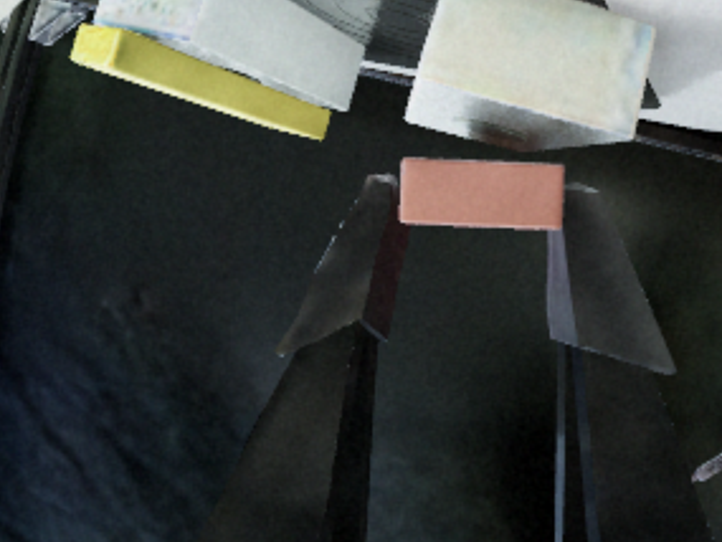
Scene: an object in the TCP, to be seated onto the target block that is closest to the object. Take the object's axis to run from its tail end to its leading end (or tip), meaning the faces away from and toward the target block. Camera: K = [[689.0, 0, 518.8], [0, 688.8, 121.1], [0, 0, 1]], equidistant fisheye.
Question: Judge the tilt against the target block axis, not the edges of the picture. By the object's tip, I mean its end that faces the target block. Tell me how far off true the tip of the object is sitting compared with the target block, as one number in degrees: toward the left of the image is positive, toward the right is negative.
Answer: 12°
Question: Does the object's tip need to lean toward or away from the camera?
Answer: It needs to lean away from the camera.
